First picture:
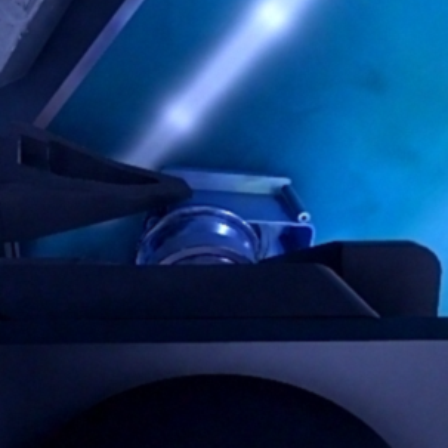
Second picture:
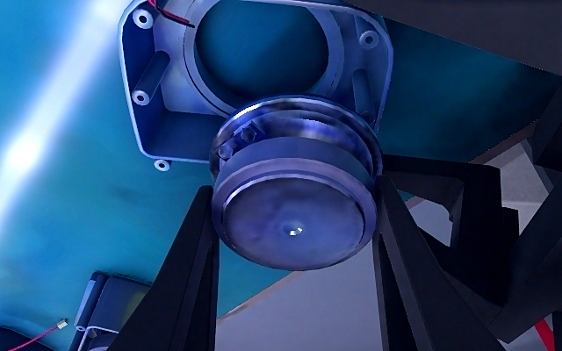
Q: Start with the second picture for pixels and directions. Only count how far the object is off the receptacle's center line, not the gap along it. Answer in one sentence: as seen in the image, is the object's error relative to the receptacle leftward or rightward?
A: Its error is rightward.
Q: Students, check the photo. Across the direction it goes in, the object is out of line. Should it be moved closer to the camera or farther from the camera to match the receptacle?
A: Closer
